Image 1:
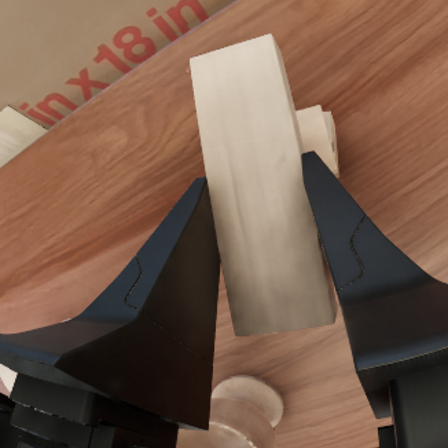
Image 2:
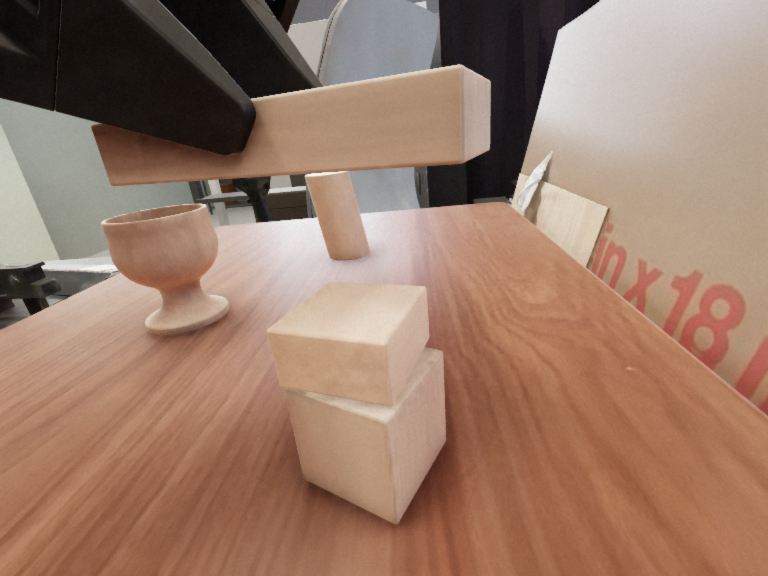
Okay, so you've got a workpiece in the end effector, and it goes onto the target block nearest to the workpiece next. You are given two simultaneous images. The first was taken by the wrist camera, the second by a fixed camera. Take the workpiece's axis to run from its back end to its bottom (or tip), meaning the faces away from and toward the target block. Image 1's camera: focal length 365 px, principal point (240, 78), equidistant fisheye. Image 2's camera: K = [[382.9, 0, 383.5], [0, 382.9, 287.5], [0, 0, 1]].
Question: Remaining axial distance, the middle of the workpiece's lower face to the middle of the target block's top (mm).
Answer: 30.7 mm
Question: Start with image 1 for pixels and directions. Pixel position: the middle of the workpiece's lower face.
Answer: (266, 185)
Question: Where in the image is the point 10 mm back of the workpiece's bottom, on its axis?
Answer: (259, 183)
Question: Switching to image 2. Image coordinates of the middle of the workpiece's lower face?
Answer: (289, 169)
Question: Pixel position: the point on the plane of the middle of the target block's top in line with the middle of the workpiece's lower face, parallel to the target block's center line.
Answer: (311, 288)
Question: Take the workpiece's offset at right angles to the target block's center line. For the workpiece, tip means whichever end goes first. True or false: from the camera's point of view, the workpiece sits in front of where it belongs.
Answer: False
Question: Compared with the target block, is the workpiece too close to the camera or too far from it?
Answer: Too far
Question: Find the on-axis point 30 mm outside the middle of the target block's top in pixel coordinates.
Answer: (332, 173)
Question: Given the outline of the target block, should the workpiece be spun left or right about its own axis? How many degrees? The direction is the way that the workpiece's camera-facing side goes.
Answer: 0°
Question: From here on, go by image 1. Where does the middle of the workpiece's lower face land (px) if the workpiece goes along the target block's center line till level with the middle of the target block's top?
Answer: (283, 189)
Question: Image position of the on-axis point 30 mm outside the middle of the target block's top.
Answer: (281, 131)
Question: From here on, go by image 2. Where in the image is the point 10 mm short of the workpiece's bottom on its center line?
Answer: (281, 124)
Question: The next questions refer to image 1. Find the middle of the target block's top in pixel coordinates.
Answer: (294, 145)
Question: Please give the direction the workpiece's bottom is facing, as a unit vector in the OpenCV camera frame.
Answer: [0.29, 0.33, 0.90]
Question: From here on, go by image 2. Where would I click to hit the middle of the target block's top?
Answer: (351, 305)
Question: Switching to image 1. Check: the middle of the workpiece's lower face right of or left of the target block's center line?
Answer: Left
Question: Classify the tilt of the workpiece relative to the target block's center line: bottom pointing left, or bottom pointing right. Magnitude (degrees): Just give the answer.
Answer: 0°
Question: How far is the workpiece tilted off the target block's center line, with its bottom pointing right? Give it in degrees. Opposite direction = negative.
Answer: 0
